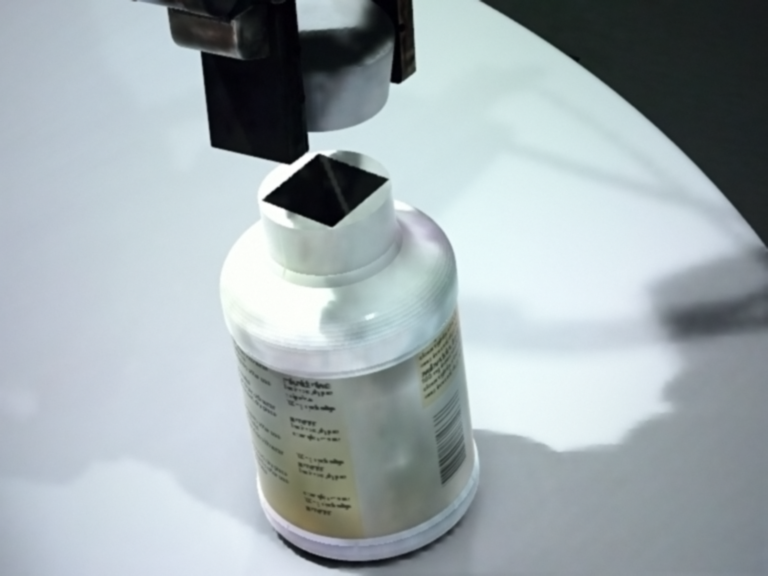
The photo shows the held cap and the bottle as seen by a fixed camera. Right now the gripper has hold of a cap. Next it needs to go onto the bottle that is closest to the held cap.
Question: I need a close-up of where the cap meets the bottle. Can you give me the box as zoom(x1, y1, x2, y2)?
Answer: zoom(140, 10, 460, 330)
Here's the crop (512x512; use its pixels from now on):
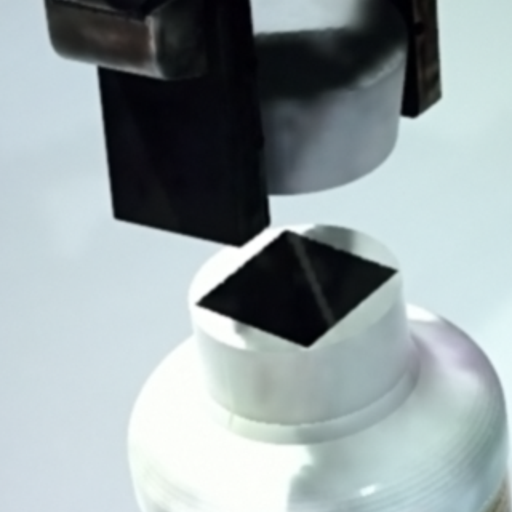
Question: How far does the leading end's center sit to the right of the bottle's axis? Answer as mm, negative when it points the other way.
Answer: -1.7
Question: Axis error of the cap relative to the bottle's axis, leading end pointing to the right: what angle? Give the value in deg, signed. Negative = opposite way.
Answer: -12
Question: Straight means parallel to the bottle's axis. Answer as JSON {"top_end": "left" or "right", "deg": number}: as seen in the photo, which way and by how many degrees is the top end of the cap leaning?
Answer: {"top_end": "right", "deg": 12}
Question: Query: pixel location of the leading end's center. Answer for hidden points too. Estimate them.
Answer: (257, 118)
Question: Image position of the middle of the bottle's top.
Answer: (295, 287)
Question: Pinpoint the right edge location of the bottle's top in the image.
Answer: (402, 270)
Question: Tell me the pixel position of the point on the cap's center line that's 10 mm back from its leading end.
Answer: (262, 56)
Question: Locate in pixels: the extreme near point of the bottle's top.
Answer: (305, 350)
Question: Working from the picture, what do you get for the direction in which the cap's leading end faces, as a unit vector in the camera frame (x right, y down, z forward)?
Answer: [-0.09, 0.80, 0.59]
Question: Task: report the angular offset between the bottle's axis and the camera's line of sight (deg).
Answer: 55
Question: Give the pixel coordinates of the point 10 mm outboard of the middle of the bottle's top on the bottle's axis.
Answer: (286, 229)
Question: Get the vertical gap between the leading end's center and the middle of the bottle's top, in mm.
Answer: 29.0
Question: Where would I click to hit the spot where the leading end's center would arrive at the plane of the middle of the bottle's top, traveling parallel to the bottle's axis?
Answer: (283, 288)
